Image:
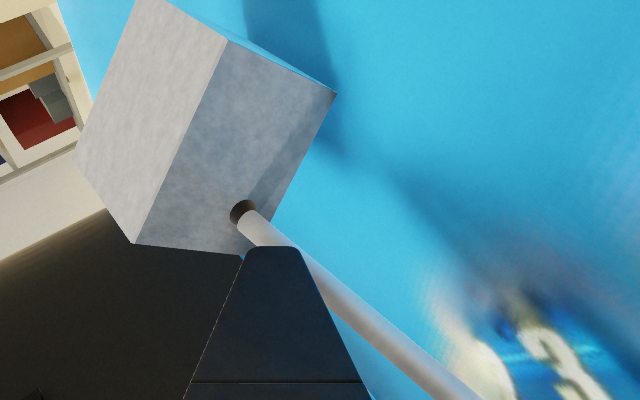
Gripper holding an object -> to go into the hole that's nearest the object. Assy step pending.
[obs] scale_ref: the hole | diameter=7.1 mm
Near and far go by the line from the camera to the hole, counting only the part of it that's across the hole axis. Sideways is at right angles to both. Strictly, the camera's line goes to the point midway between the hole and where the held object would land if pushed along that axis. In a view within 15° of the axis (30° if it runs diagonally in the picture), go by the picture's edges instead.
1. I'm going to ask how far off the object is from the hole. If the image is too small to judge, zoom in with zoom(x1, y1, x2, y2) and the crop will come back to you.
zoom(190, 150, 350, 310)
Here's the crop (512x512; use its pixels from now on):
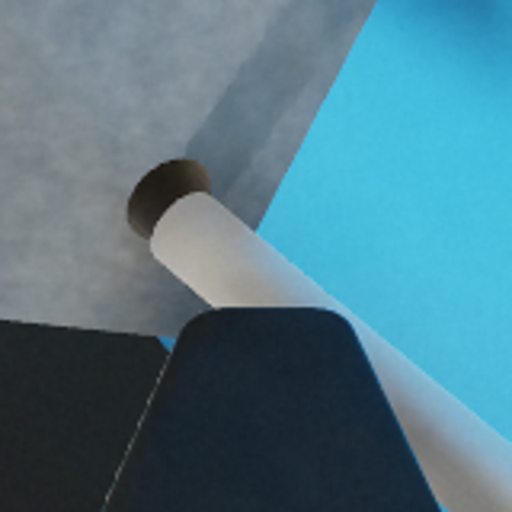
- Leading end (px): (179, 223)
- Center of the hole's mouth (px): (169, 199)
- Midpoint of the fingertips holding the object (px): (289, 363)
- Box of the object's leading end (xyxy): [147, 189, 209, 256]
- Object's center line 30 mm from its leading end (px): (477, 476)
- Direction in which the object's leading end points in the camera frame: [-0.72, -0.55, 0.43]
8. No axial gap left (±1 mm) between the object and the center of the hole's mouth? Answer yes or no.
Yes
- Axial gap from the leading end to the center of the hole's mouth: 0.8 mm
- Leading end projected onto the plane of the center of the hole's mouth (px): (173, 217)
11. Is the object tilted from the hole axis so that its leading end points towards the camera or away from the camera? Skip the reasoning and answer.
Towards
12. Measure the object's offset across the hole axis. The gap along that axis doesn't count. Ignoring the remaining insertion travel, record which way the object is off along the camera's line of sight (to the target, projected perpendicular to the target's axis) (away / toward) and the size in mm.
Away, 1.7 mm
